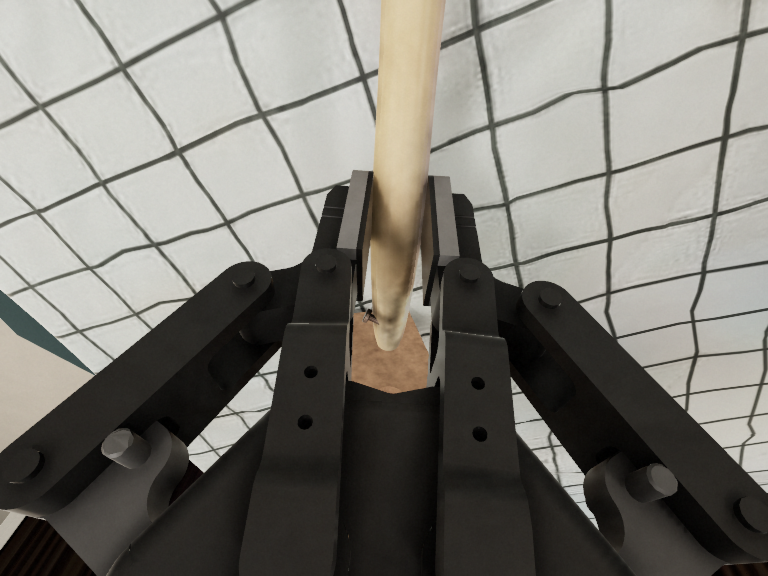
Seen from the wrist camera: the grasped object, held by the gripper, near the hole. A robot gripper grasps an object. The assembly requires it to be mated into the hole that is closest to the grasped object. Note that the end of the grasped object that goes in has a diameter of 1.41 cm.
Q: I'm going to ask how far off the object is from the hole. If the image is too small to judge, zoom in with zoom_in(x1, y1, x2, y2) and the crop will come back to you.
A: zoom_in(280, 230, 520, 470)
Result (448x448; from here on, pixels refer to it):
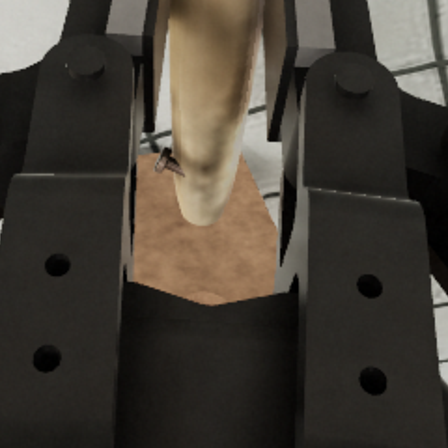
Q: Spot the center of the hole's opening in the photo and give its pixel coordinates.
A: (203, 318)
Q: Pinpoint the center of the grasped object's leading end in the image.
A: (201, 209)
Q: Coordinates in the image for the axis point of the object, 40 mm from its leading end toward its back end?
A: (211, 76)
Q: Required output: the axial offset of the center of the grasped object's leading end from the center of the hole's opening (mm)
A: 30.3 mm
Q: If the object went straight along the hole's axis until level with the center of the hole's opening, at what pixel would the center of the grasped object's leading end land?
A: (194, 290)
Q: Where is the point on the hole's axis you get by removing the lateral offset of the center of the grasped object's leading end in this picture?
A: (213, 237)
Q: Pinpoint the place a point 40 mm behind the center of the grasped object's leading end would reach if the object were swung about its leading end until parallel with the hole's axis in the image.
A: (215, 71)
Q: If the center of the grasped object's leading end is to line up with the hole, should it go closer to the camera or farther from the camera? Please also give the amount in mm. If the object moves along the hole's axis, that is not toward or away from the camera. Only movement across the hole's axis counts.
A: Closer, 8.5 mm
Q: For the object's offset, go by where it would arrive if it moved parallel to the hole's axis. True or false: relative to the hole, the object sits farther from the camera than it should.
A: True
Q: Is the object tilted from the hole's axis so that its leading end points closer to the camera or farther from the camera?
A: Farther
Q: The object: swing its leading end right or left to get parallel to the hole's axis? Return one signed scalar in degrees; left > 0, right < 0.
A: 1
